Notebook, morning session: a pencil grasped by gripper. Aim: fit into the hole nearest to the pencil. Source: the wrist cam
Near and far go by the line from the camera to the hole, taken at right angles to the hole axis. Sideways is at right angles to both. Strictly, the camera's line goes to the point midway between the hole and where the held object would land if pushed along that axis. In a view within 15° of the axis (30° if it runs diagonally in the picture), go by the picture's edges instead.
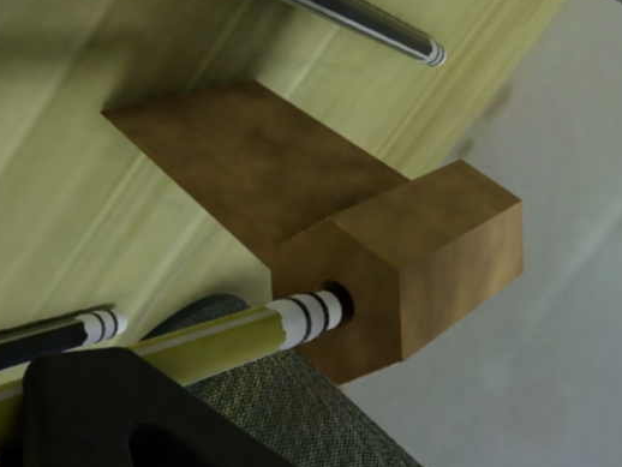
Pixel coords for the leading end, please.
(327, 309)

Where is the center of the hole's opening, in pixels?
(333, 303)

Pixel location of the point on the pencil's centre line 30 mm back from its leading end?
(213, 347)

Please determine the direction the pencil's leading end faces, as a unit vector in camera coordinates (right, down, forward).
[0.61, -0.05, 0.79]

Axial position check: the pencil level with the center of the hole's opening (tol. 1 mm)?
yes

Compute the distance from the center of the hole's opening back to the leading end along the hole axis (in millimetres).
0.7 mm

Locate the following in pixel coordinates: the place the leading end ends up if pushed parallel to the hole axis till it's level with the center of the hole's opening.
(329, 307)

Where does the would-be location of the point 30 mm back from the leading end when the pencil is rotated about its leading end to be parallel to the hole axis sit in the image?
(217, 372)

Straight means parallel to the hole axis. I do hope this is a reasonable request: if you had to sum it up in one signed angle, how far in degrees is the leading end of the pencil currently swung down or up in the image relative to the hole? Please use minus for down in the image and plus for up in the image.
-6.8°

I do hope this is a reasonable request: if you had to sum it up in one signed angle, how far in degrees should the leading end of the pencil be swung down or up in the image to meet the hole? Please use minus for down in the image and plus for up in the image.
+6.8°

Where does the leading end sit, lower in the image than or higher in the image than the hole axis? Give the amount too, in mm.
lower, 0.3 mm

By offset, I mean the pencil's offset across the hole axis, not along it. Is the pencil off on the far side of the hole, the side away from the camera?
Yes
